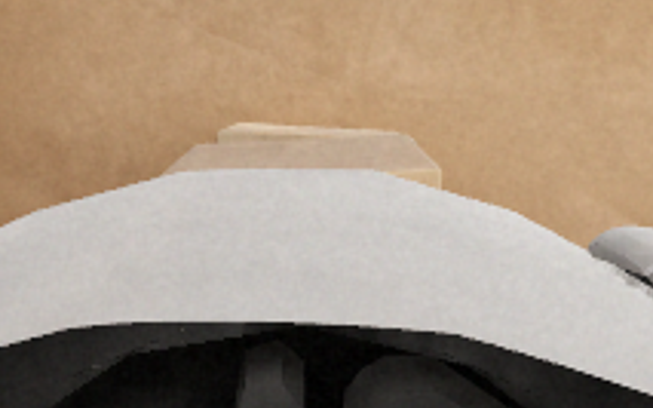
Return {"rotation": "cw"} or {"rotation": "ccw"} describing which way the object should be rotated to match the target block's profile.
{"rotation": "cw"}

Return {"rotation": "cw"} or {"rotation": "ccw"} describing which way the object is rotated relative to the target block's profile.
{"rotation": "ccw"}

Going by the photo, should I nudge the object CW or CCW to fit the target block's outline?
Nudge it 6° CW.
